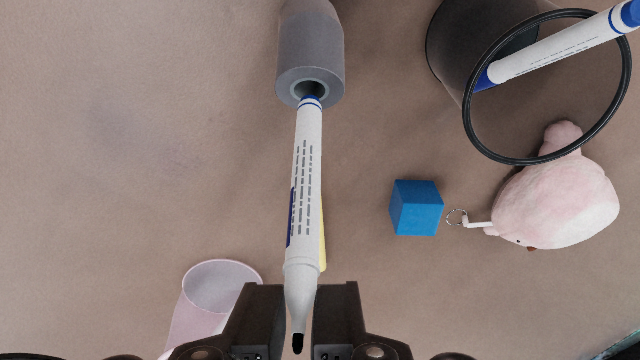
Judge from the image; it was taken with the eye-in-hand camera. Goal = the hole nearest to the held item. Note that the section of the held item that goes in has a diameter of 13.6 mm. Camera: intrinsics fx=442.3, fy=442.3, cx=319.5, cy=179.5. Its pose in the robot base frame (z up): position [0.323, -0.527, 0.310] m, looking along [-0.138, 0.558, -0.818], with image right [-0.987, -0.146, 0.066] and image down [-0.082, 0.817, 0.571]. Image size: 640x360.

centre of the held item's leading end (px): [309, 102]
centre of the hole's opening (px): [309, 90]
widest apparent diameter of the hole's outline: 32 px
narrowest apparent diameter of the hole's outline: 20 px
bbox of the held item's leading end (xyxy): [299, 94, 320, 110]
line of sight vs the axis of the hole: 52 degrees
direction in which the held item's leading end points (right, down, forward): [0.02, -0.74, 0.67]
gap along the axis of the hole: 8.1 mm
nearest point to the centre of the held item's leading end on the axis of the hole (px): [309, 102]
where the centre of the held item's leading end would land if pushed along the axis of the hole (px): [310, 90]
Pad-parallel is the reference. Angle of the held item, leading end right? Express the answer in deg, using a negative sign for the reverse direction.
1
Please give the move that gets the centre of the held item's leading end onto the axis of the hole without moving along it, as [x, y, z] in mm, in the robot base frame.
[0.4, -0.1, 0.1]
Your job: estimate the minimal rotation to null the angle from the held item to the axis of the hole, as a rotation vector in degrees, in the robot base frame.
[-15, -2, 1]
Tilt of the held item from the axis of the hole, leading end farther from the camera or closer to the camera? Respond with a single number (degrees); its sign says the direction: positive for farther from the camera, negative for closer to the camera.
15
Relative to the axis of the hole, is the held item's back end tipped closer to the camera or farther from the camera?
closer
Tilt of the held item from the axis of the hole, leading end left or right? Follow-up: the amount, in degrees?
right, 1 degree
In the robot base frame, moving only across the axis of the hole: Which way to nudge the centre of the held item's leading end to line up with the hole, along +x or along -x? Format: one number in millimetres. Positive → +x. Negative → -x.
0.4
